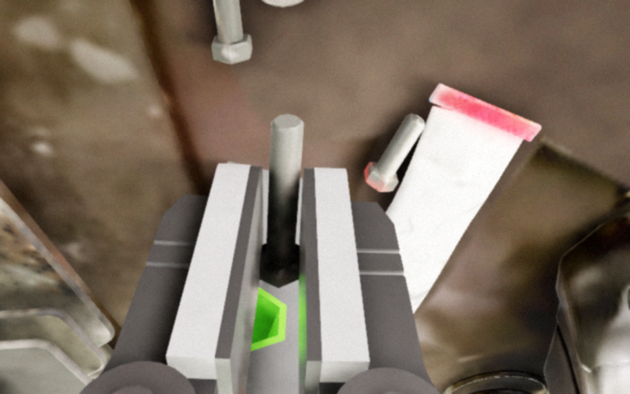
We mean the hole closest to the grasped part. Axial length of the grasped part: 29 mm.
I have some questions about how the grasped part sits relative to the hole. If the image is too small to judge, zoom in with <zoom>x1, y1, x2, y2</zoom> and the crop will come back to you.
<zoom>120, 24, 490, 394</zoom>
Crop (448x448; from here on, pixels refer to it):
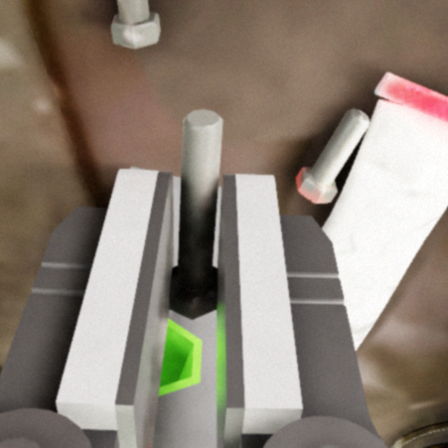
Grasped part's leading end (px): (193,300)
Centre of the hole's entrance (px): (158,353)
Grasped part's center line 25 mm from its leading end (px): (198,152)
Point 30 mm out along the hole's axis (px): (205,222)
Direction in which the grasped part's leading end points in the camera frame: [-0.07, 0.84, 0.55]
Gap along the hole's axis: 14.5 mm
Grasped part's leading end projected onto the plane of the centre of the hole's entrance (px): (171,356)
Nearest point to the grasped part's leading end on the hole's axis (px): (178,297)
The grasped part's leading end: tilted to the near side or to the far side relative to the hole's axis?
Near side
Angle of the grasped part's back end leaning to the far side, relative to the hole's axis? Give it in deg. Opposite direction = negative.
5
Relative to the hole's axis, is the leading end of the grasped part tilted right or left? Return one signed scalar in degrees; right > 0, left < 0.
14
